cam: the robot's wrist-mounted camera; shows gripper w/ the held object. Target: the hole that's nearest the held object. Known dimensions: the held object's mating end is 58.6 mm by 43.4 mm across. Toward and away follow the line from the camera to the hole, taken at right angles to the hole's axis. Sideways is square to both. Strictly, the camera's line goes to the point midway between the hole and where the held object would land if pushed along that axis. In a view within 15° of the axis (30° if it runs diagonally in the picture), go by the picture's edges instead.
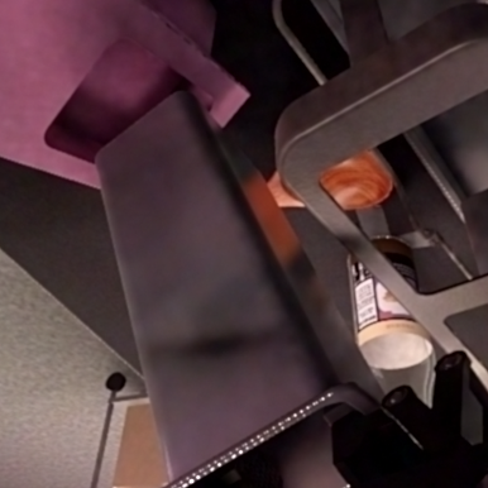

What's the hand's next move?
Swing the held object's rear end 13 degrees right and 17 degrees away from the camera, pivoting on its leading end. Turn it 9 degrees counterclockwise, as seen from its rear end. Shift the held object 0.8 mm left and 18.5 mm towards the camera. Then push it straight in.
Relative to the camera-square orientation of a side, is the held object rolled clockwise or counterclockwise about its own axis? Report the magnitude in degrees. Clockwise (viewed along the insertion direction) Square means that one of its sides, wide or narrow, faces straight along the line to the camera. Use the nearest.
Counterclockwise, 19 degrees
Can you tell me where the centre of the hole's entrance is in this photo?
(137, 120)
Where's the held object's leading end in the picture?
(183, 169)
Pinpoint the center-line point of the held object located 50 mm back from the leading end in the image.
(222, 264)
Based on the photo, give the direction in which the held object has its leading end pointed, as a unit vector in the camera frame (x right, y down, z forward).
[-0.32, -0.71, 0.63]
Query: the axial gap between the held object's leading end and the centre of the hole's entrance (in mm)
16.5 mm
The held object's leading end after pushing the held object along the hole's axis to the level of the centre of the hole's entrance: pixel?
(160, 143)
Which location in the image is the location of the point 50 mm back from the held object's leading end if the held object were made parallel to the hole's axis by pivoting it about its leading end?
(265, 260)
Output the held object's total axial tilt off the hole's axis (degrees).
21 degrees
